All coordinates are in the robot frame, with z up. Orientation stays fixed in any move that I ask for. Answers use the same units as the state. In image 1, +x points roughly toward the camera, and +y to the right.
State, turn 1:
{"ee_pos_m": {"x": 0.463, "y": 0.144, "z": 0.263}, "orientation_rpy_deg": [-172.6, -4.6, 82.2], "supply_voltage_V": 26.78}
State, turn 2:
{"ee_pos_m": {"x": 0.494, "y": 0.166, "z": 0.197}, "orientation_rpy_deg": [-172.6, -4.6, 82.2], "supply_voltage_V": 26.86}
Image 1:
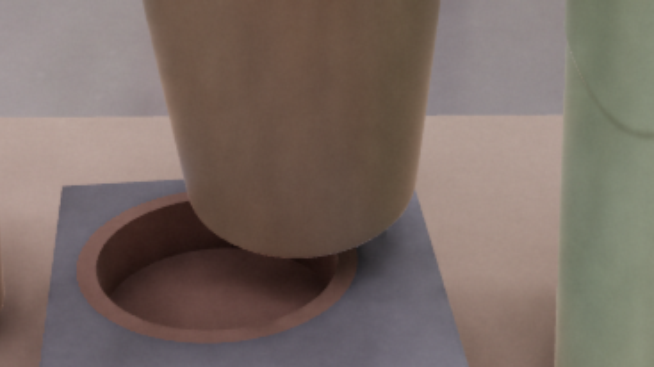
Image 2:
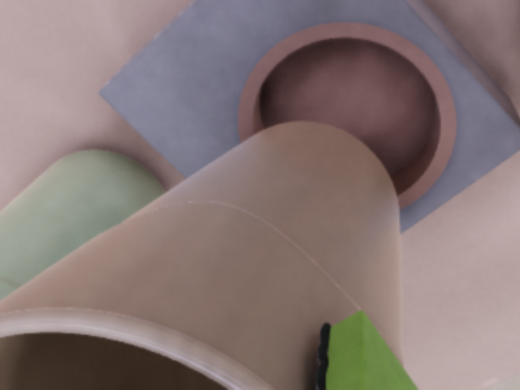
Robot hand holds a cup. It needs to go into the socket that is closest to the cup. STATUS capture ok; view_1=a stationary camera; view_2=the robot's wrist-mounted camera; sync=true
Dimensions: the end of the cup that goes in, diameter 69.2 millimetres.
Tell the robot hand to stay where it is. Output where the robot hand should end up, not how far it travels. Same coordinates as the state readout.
{"x": 0.494, "y": 0.166, "z": 0.197}
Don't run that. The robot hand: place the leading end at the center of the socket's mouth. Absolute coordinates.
{"x": 0.503, "y": 0.140, "z": 0.177}
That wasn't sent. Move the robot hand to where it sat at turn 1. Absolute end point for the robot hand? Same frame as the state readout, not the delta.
{"x": 0.463, "y": 0.144, "z": 0.263}
